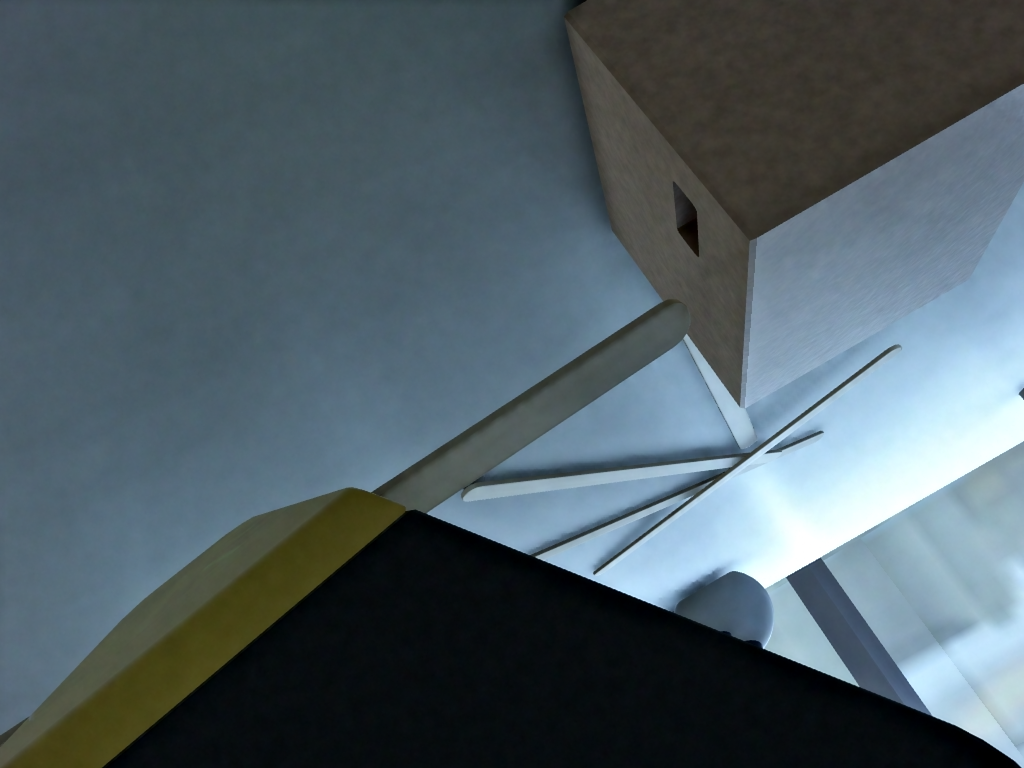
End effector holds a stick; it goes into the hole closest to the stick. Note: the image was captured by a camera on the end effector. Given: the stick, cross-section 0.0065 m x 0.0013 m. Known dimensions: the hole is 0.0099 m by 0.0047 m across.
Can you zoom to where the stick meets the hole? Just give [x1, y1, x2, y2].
[410, 90, 800, 480]
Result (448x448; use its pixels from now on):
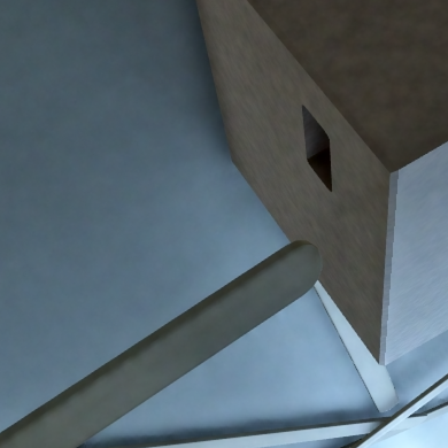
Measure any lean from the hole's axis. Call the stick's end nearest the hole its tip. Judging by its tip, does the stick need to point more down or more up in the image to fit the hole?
down
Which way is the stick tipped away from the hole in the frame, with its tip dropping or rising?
rising
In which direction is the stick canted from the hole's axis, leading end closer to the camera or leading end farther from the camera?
Farther
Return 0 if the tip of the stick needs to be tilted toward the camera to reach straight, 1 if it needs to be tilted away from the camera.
0
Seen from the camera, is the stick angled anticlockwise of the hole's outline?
Yes
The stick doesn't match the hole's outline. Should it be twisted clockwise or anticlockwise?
clockwise
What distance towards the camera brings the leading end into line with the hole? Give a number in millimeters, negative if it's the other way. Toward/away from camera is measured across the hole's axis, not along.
7.3
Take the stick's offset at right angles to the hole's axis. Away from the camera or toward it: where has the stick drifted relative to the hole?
Away from it
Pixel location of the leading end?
(318, 254)
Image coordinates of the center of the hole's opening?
(317, 150)
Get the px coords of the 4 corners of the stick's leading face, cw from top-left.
(310, 231), (318, 236), (327, 277), (319, 271)
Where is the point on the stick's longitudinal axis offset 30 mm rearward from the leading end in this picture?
(76, 415)
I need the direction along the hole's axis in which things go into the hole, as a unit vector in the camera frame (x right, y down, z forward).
[0.87, -0.50, -0.02]
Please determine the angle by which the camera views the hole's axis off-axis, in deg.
75°
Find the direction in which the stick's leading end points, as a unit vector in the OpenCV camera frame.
[0.82, -0.54, 0.18]
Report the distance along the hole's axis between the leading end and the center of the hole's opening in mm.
3.2 mm
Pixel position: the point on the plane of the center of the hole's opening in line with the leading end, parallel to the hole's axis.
(345, 239)
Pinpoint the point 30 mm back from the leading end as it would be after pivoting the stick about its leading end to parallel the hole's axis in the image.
(67, 400)
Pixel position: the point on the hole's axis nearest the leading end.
(288, 167)
